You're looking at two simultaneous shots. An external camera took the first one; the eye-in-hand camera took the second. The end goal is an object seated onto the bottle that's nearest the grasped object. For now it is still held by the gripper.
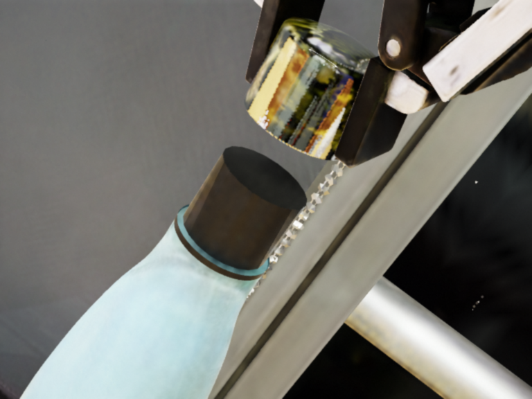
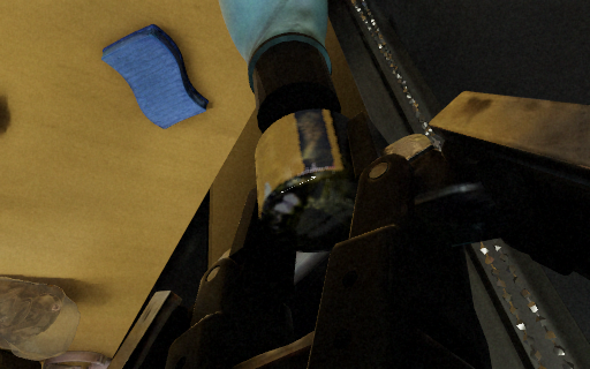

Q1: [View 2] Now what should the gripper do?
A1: Swing the object's rear end 4° further from the camera, pivoting on its leading end. Move the object 1 mm to the left and 1 mm further from the camera. Then push it straight on.
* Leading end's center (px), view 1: (296, 126)
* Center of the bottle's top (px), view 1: (265, 176)
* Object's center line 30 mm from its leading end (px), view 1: (342, 47)
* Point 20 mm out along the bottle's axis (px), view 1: (297, 129)
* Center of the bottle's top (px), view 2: (299, 117)
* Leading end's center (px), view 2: (309, 153)
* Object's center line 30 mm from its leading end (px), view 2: (324, 220)
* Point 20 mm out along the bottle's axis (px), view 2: (307, 153)
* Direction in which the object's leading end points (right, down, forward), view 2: [-0.12, -0.73, 0.67]
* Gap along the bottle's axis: 21 mm
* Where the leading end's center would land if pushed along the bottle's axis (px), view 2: (300, 116)
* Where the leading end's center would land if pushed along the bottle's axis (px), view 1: (263, 174)
